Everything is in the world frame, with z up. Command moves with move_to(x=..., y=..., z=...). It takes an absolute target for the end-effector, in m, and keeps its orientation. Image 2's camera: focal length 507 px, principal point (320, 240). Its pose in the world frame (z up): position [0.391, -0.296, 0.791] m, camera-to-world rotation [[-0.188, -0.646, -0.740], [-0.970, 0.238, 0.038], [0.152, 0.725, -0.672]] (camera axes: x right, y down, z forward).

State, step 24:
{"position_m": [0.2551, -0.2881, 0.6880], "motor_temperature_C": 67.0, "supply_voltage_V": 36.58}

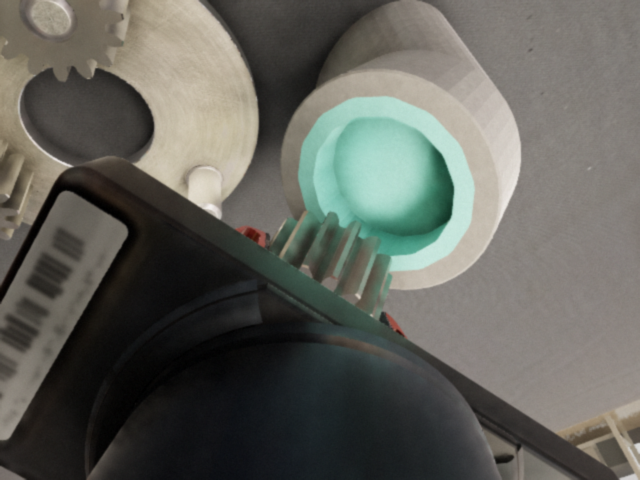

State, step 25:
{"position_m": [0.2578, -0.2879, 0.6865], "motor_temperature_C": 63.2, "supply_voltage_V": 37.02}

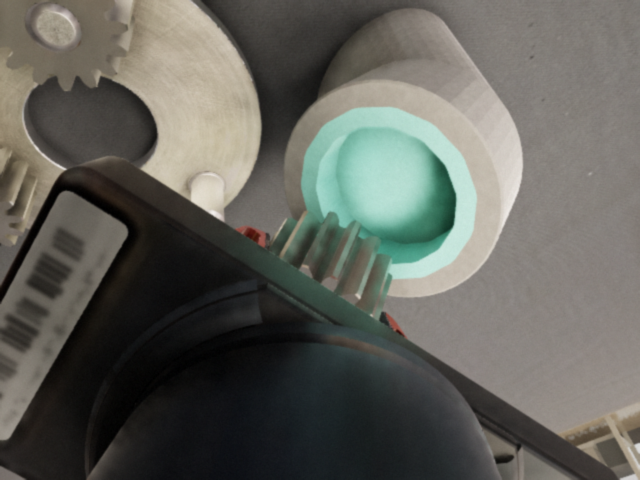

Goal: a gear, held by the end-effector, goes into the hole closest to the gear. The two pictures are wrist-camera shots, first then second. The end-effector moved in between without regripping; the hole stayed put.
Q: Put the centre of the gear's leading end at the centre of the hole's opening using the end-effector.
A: move_to(x=0.2738, y=-0.3083, z=0.6804)

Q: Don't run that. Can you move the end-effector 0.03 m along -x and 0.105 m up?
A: move_to(x=0.2278, y=-0.2879, z=0.7915)

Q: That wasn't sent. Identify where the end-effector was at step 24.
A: [0.2551, -0.2881, 0.6880]
